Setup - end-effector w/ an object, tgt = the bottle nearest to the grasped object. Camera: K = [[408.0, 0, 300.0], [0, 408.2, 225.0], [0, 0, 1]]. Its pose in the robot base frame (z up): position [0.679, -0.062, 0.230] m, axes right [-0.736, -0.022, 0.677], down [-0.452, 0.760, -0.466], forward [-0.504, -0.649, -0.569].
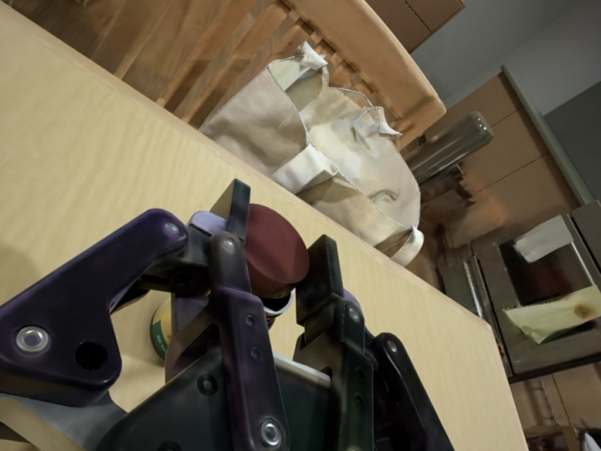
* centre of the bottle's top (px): (269, 280)
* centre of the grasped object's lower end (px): (258, 255)
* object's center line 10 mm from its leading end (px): (272, 242)
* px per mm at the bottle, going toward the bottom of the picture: 2.0
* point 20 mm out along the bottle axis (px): (295, 264)
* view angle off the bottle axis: 47 degrees
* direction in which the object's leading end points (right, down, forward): [-0.63, 0.58, 0.51]
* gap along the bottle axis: 0.0256 m
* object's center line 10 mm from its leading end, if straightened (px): (273, 245)
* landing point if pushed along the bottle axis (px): (223, 278)
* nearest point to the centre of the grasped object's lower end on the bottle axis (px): (303, 259)

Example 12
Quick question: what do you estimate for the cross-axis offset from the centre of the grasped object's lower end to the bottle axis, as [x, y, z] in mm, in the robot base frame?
[-25.9, -10.8, 0.0]

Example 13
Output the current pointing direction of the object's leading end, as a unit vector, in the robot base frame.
[-0.06, 0.12, -0.99]

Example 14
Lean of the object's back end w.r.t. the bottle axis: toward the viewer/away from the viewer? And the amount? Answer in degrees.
3 degrees away

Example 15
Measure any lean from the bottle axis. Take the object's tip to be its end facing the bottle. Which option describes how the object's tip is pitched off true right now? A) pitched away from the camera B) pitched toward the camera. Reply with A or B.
B

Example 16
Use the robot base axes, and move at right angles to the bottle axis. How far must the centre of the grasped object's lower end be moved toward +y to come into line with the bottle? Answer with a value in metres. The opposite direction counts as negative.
-0.0108

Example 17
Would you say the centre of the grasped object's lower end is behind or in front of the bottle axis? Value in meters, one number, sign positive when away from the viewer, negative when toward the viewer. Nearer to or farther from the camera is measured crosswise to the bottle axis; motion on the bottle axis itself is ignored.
-0.0251

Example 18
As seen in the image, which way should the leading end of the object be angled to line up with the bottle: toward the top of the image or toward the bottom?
top

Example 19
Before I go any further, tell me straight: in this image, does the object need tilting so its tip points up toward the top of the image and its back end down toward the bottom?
Yes

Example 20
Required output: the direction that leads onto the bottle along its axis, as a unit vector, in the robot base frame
[0.00, 0.00, -1.00]
